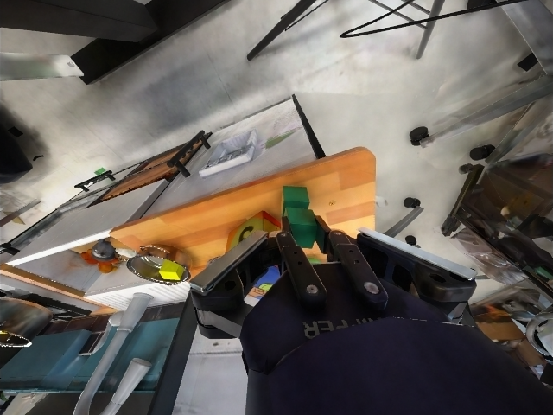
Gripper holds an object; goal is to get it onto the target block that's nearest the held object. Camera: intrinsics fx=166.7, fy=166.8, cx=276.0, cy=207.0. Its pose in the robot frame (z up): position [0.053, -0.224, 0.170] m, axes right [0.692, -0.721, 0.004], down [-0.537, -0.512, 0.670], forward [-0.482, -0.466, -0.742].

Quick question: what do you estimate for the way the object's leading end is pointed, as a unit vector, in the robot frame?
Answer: [-0.19, -0.08, -0.98]
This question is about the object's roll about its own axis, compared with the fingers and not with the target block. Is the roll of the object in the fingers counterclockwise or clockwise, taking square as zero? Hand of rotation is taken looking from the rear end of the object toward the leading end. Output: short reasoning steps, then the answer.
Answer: Across its leading end, its midline runs from (283, 218) to (308, 220)
Square in the fingers, that would run from (283, 220) to (309, 218)
So it's rolled about 10° clockwise
So: clockwise
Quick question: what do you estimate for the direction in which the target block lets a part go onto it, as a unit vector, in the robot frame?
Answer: [0.00, 0.00, -1.00]
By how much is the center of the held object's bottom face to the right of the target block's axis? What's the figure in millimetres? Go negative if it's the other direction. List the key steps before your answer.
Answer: Leading end at (296, 219), target block at (295, 211)
Gap along the axis ≈ 13.2 mm
Pushed straight on, it lands at (295, 211)
Its miss has a component of 0.1 px right
Scale that way ≈ 0.87 px/mm
Offset = 0.1 / 0.87 = 0.1 mm
So: 0.1
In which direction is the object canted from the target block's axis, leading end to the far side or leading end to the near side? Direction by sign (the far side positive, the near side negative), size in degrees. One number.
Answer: 10
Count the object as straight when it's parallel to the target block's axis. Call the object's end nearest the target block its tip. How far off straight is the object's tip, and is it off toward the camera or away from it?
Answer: 10°, away from the camera
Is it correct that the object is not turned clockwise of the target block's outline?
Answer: No
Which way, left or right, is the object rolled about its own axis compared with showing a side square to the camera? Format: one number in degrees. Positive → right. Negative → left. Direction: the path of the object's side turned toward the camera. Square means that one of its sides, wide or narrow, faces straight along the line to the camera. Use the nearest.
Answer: 27
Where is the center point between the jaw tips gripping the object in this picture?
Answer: (300, 223)
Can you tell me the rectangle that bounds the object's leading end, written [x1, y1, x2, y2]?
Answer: [280, 206, 312, 230]
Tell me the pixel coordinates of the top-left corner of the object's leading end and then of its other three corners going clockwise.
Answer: (285, 206), (312, 209), (305, 230), (280, 228)
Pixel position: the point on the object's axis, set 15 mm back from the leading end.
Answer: (298, 227)
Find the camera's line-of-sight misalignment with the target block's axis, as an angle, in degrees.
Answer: 44
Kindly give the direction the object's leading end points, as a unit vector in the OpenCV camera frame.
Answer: [-0.08, -0.52, 0.85]
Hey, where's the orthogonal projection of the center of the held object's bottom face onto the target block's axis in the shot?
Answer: (296, 219)
